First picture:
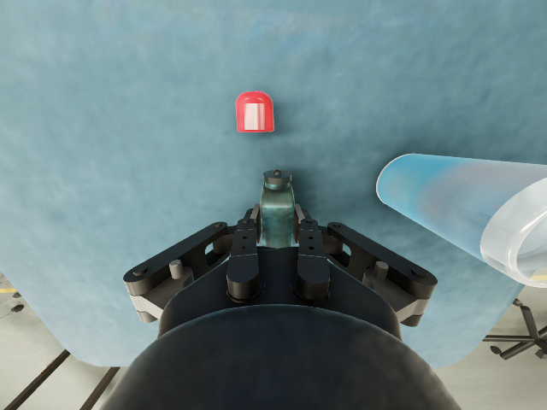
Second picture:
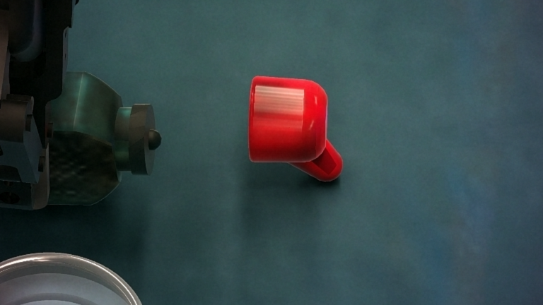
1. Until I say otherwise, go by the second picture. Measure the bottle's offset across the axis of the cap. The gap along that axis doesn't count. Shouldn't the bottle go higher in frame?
Yes
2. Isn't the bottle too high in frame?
No
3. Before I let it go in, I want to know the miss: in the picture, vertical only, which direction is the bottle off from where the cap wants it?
Down
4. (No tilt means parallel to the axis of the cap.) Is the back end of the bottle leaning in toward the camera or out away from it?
away
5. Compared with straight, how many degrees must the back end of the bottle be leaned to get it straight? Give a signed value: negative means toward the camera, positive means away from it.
-3°
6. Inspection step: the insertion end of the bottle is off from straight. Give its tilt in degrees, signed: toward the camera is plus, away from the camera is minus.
3°
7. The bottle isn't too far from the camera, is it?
No, it isn't.
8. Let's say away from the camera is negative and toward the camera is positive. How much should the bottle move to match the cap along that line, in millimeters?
-16.4 mm
